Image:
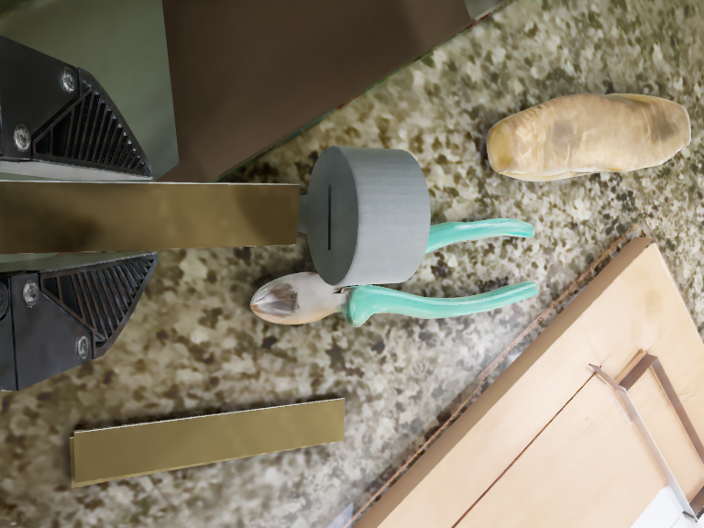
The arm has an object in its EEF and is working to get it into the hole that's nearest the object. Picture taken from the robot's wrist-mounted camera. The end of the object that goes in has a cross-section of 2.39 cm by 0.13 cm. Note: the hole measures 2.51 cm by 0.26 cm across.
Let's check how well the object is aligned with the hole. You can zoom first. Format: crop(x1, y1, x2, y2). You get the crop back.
crop(10, 30, 410, 430)
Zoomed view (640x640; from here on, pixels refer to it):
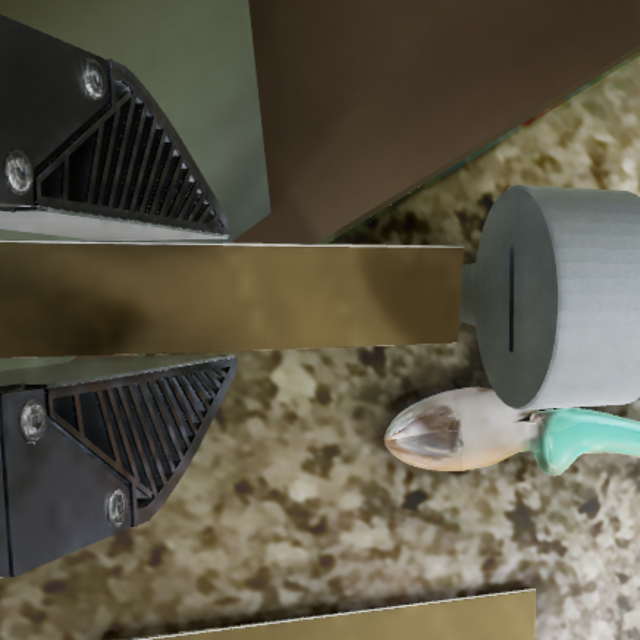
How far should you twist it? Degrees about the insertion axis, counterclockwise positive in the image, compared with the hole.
+12
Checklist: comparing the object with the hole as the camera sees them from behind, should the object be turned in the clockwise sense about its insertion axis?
No
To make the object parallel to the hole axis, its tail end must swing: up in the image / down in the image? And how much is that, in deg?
0°
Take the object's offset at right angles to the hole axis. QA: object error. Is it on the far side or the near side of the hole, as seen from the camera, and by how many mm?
Far side, 9.0 mm
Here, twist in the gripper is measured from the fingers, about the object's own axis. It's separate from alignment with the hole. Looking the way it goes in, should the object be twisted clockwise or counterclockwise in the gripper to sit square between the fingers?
It should be twisted counterclockwise in the gripper.
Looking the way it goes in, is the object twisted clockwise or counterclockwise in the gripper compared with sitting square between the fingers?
It's twisted clockwise in the gripper.
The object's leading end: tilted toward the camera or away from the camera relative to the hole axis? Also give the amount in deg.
0°
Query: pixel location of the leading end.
[460, 295]
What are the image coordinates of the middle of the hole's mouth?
[511, 298]
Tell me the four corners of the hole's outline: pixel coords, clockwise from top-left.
[509, 245], [514, 245], [513, 352], [509, 351]
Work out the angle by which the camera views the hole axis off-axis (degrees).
68°
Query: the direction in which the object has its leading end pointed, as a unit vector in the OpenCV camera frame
[0.91, -0.04, 0.42]
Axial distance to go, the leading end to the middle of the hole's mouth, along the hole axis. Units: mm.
9.5 mm
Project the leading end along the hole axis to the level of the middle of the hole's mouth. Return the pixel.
[497, 295]
